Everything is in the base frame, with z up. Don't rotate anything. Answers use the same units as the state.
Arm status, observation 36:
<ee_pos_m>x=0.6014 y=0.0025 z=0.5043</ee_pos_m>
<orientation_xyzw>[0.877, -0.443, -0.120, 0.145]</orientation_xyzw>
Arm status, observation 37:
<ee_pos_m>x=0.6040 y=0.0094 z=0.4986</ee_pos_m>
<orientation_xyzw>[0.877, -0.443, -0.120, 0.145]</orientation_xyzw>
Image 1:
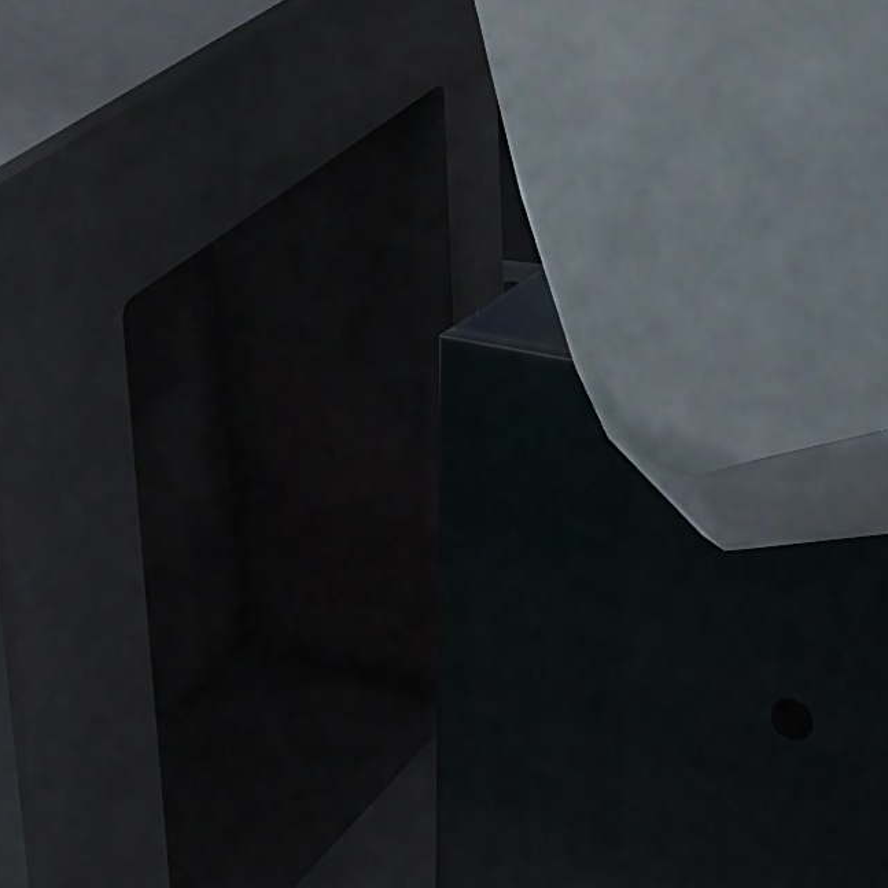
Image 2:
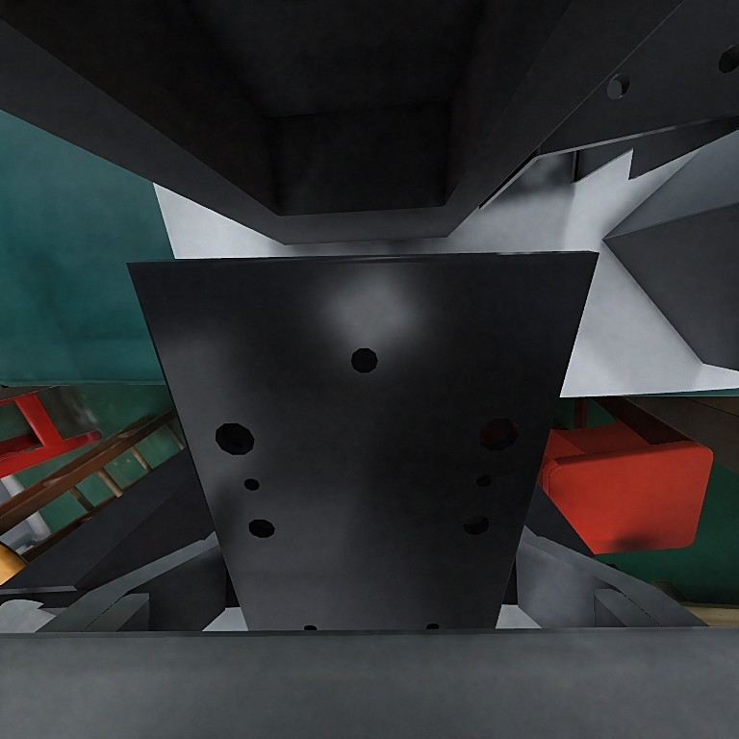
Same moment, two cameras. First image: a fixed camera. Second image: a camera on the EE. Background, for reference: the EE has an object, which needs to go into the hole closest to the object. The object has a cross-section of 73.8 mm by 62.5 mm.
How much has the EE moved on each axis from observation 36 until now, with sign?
x=0.0026 y=0.0069 z=-0.0057
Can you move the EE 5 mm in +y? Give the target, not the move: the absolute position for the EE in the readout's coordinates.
x=0.6040 y=0.0144 z=0.4986
